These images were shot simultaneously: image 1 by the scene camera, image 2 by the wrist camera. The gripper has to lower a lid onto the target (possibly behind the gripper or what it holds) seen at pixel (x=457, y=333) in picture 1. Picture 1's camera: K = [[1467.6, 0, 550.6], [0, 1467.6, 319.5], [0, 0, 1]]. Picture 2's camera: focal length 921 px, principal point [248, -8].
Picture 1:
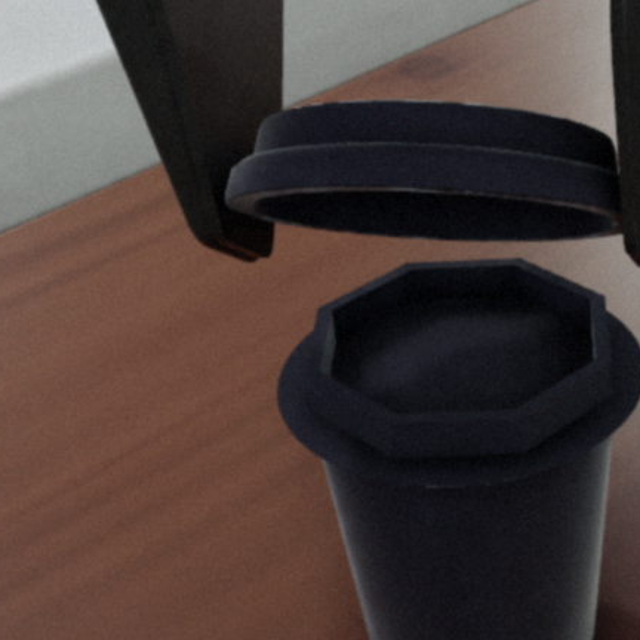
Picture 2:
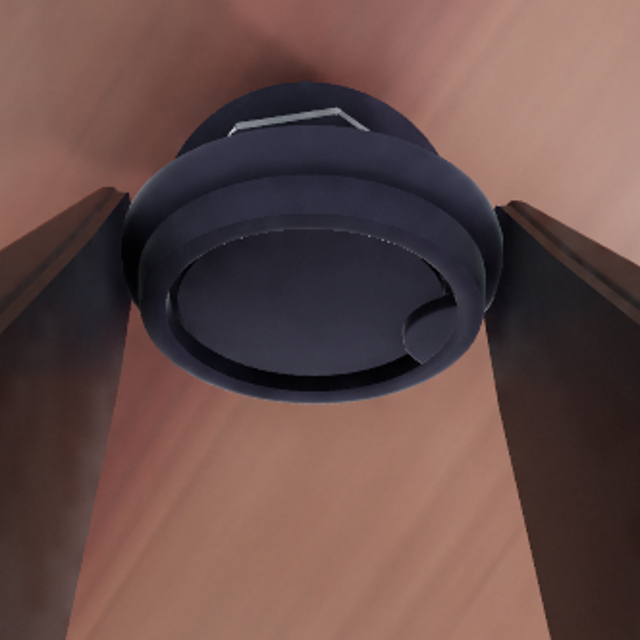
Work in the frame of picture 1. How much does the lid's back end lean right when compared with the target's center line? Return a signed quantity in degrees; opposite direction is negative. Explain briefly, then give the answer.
Leading end at [435, 217]
10 mm back along its center line: [440, 104]
If it were straight, that would be at [426, 112]
The difference has a component of 14.9 px right
At about 11.66 px/mm, that's 14.9 / 11.66 = 1.3 mm
Its back end leans asin(1.3 / 10) = 7° that way, so its leading end points left
Answer: 7

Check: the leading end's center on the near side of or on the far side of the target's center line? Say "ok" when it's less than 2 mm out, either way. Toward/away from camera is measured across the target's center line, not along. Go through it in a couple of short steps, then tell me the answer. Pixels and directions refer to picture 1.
Picture 1: leading end at [435, 217], target at [457, 333]
Picture 2: leading end at [309, 252], target at [308, 245]
Let g be the gap along the axis, d the offset away from picture 1's camera, and s the offset to the right in picture 1
s ≈ -1.1 mm
In picture 1 it looks 10.3 mm out along the axis: 0.85 g + 0.53 d = 10.3
In picture 2 it looks 0.7 mm out along the axis: 0.32 g + 0.92 d + 0.23 s = 0.7
Solving: g = 14.6 mm, d = -4.1 mm
Answer: near side

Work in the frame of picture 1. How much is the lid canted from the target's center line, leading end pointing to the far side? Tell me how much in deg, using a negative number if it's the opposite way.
-35
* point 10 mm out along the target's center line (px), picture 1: [450, 241]
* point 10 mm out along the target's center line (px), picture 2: [308, 278]
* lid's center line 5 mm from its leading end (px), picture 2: [310, 299]
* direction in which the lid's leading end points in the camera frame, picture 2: [0.04, -0.63, 0.78]
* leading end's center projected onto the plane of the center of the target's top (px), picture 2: [309, 207]
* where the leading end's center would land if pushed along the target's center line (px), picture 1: [447, 358]

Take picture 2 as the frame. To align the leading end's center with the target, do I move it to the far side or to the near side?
far side

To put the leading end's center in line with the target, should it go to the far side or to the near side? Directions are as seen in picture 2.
far side

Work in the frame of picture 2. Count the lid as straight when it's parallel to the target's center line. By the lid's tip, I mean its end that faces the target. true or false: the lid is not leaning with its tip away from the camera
true

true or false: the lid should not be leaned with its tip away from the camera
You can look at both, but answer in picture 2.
false
